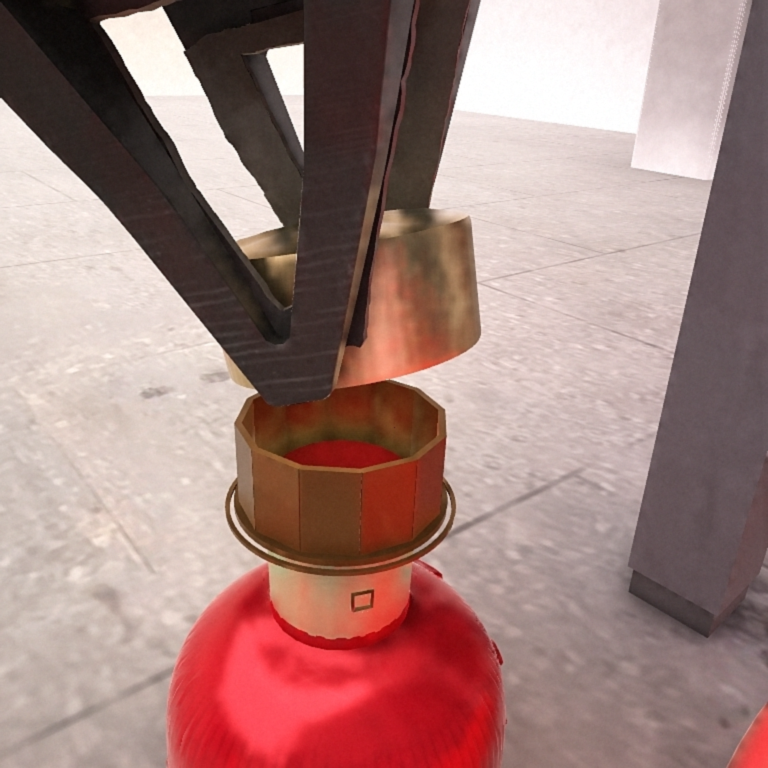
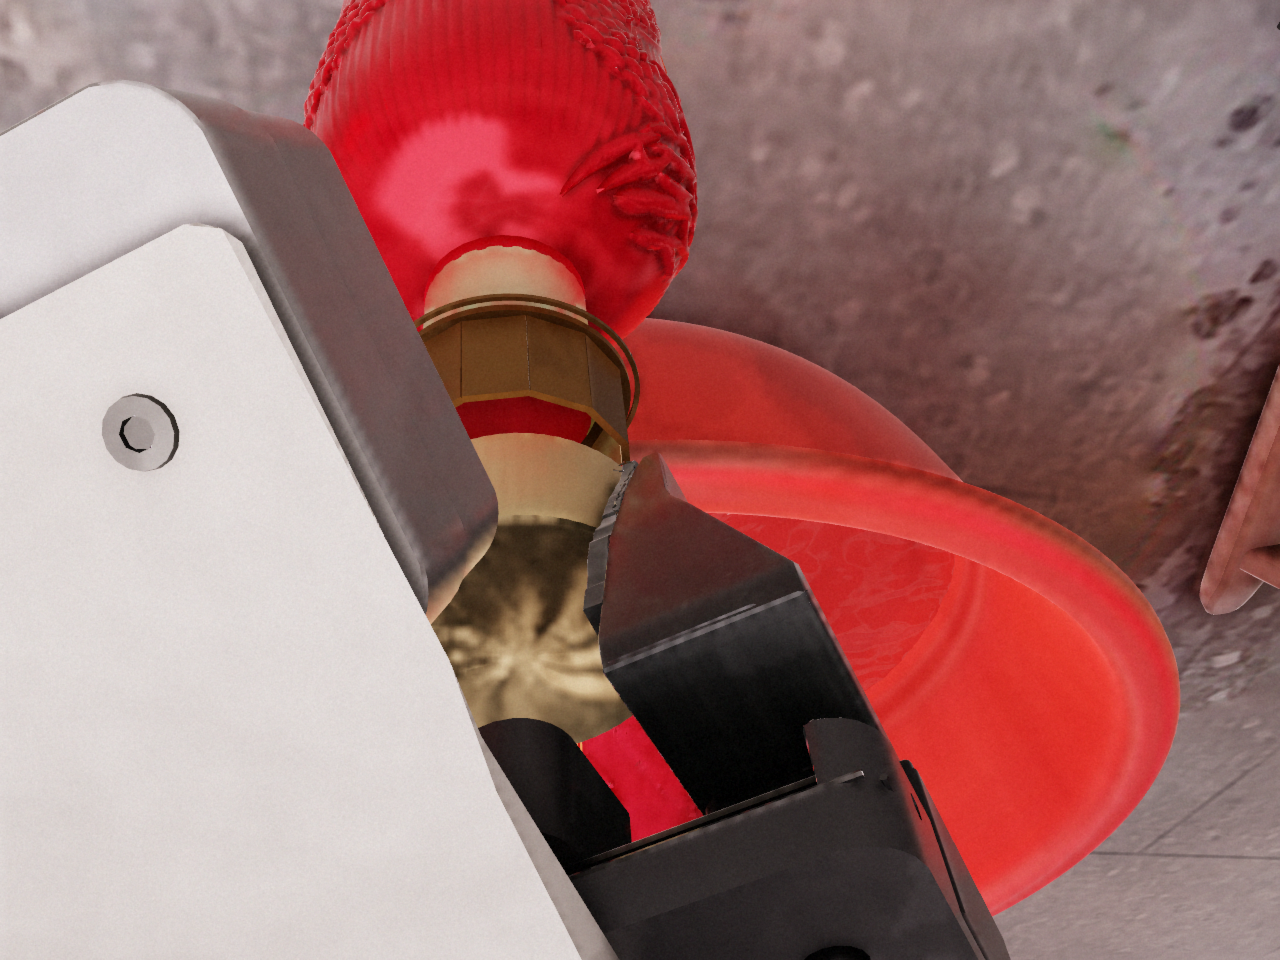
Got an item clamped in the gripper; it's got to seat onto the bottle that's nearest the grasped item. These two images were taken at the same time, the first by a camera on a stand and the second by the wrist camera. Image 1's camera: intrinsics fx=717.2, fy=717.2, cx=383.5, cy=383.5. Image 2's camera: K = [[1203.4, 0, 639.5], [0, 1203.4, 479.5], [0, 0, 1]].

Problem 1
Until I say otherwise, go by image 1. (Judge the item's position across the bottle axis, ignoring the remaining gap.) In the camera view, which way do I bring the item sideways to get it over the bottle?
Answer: To the left
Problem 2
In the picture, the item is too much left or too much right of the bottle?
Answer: Too much right
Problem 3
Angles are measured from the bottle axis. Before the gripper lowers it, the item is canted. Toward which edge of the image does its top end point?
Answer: Left
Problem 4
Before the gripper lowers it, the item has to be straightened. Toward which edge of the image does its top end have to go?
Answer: Right
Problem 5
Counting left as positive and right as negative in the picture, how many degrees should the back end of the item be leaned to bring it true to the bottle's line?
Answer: -10°
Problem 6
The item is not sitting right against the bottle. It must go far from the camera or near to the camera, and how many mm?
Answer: Far from the camera, by 1.1 mm.
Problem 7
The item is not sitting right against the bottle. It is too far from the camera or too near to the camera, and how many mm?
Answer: Too near to the camera, by 1.1 mm.
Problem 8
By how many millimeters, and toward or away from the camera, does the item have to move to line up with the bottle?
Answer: 1.1 mm away from the camera.
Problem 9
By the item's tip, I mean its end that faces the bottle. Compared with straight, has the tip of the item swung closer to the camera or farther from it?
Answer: closer
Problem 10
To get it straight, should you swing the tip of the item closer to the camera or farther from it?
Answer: farther
